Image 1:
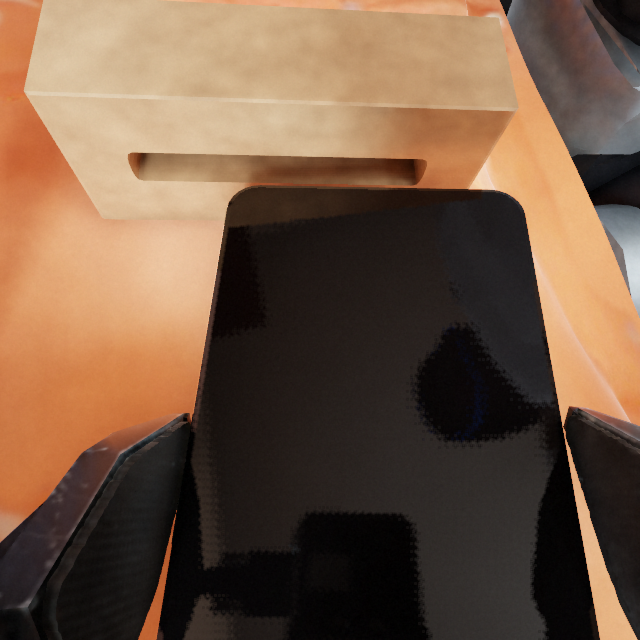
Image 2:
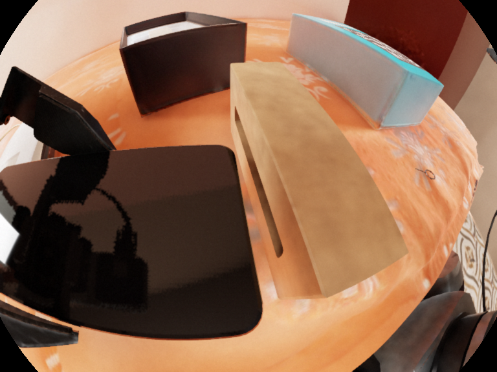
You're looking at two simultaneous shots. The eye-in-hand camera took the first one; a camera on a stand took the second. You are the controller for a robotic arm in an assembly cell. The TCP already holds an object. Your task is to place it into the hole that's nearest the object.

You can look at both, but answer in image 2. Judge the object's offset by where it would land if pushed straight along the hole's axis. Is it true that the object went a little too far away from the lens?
No
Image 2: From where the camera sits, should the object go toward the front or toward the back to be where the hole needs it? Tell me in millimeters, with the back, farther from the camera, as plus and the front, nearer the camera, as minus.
+13.0 mm
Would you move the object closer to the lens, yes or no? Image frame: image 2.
No
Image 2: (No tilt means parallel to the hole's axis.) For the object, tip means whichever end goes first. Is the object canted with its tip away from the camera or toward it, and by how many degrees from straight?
Tip away from the camera, 2°
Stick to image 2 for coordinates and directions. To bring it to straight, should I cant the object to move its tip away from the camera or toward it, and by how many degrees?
Tip toward the camera, 2°
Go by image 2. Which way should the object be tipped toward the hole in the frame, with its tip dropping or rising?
rising
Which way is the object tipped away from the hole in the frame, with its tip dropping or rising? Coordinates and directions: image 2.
dropping
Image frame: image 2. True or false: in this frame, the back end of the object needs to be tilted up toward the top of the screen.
False
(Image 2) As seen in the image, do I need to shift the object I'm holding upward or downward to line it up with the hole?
upward
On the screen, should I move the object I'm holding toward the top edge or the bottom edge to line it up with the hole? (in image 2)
top
